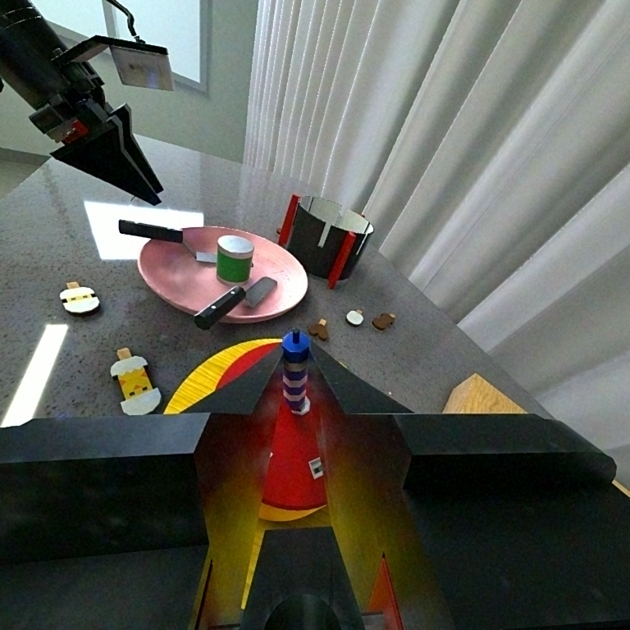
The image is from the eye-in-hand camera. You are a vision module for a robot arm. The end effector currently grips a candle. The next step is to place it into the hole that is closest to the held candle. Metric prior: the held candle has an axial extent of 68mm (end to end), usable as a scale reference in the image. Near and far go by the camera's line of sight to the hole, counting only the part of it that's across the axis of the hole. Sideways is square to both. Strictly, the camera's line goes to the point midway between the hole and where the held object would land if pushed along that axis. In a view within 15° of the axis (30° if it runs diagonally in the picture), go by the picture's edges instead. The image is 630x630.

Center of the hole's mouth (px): (299, 403)
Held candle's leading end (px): (294, 406)
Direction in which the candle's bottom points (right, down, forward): [-0.07, 0.74, 0.67]
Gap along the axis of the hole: 1.7 mm
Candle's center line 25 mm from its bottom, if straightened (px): (306, 385)
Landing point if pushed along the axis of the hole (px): (293, 407)

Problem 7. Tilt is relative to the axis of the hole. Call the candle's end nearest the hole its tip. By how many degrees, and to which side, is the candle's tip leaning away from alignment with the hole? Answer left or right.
12.7 degrees, right

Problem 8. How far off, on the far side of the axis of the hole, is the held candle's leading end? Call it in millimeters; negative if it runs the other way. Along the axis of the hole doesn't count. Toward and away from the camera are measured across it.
-4.6

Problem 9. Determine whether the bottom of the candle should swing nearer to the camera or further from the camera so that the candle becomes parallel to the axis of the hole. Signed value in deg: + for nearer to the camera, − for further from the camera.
7.1

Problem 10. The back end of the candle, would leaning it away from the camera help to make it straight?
Yes
